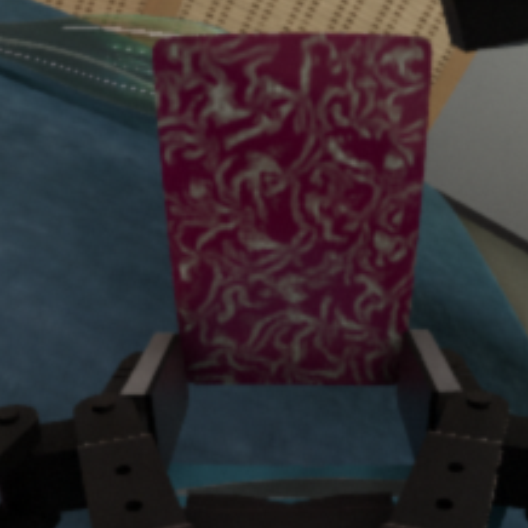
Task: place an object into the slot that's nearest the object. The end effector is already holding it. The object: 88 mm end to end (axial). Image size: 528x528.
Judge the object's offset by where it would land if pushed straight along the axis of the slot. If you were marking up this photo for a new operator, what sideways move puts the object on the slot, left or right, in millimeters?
Right, 7 mm

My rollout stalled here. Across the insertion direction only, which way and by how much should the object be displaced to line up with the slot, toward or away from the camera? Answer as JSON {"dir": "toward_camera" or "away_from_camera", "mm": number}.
{"dir": "toward_camera", "mm": 30}

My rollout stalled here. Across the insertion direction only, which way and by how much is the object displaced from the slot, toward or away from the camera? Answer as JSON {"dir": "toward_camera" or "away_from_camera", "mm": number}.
{"dir": "away_from_camera", "mm": 30}
